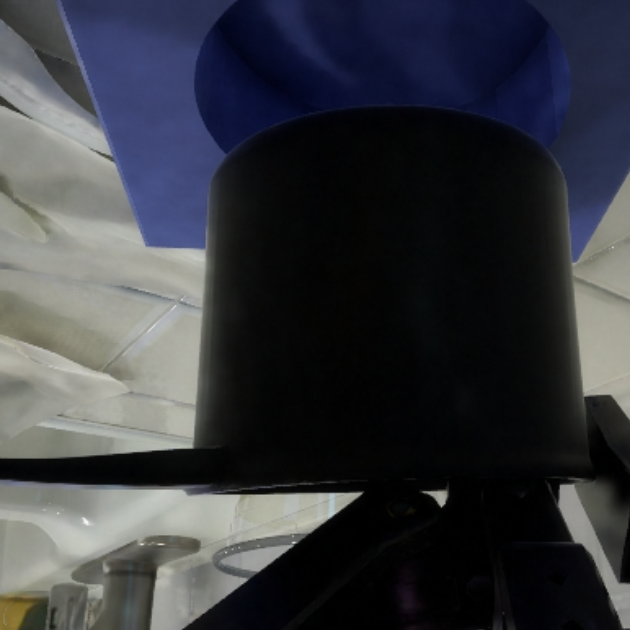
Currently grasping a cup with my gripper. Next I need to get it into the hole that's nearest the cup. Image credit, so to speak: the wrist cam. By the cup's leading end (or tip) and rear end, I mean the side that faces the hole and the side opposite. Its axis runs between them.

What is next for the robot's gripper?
Tilt the cup's rear end 12° nearer to the camera, pivoting on its leading end. Shift the cup 6.6 mm nearer to the camera. Then slide it straight in.
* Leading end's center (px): [387, 181]
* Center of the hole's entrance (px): [385, 112]
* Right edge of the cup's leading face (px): [552, 178]
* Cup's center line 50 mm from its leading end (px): [396, 426]
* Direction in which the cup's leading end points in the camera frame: [-0.04, -0.99, 0.15]
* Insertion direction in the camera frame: [-0.03, -0.93, 0.36]
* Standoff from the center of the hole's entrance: 11.8 mm
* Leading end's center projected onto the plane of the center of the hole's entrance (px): [386, 134]
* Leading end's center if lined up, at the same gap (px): [386, 161]
